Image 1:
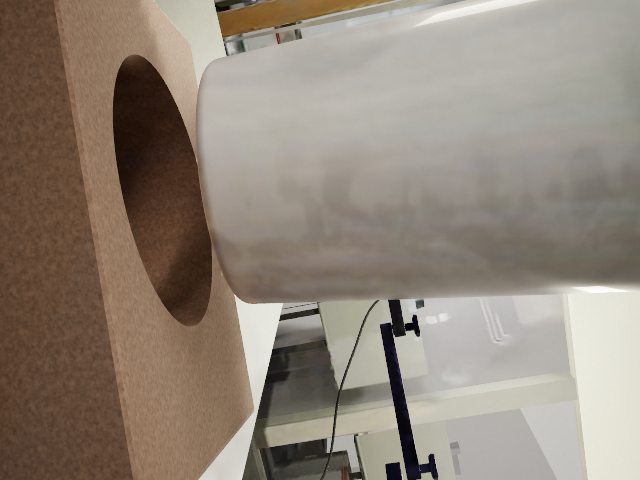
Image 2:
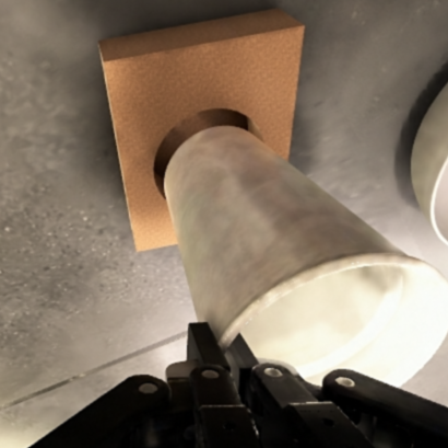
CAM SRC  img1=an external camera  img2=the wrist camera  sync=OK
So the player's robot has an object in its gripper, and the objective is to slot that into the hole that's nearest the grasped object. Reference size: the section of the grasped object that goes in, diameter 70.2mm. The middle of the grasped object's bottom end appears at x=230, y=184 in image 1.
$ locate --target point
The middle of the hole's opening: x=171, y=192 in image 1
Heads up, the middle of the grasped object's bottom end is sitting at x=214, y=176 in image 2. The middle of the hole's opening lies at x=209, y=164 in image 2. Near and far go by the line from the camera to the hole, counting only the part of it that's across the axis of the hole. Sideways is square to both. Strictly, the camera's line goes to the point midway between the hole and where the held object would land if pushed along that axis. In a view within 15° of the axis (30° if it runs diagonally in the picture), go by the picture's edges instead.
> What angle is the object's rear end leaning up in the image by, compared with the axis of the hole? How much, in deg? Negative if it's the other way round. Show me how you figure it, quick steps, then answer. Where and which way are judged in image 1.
Leading end at x=230, y=184
50 mm back along its center line: x=415, y=160
If it were straight, that would be at x=413, y=148
The difference has a component of 12.2 px down in the image
At about 3.81 px/mm, that's 12.2 / 3.81 = 3.2 mm
Its rear end leans asin(3.2 / 50) = 4° that way, so its leading end points up in the image
Final answer: -4
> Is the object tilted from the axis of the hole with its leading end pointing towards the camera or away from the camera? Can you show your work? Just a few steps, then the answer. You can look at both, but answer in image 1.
If it were straight, the object would be seen about 79° from end-on
It's seen about 77° from end-on
Its rear end leans 79 - 77 = 2° towards the camera, so its leading end points away from the camera
Final answer: Away
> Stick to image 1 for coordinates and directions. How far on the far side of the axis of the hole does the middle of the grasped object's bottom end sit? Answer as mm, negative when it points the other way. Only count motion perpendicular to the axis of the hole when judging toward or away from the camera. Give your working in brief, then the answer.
Image 1: leading end at x=230, y=184, hole at x=171, y=192
Image 2: leading end at x=214, y=176, hole at x=209, y=164
Let g be the gap along the axis, d the offset away from image 1's camera, and s the offset downward in image 1
s ≈ 1.0 mm
In image 1 it looks 15.9 mm out along the axis: 0.96 g + 0.28 d = 15.9
In image 2 it looks -0.4 mm across the axis (right is positive): -0.97 d + 0.23 s = -0.4
Solving: g = 16.4 mm, d = 0.6 mm
Final answer: 0.6
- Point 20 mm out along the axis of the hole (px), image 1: x=242, y=178
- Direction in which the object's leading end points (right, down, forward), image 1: [-0.99, 0.12, 0.11]
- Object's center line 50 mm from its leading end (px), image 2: x=241, y=219
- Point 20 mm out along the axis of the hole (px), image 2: x=217, y=180
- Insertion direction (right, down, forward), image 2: [-0.15, -0.68, 0.71]
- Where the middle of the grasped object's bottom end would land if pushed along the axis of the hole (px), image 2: x=208, y=163
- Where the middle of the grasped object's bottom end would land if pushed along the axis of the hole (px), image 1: x=172, y=195
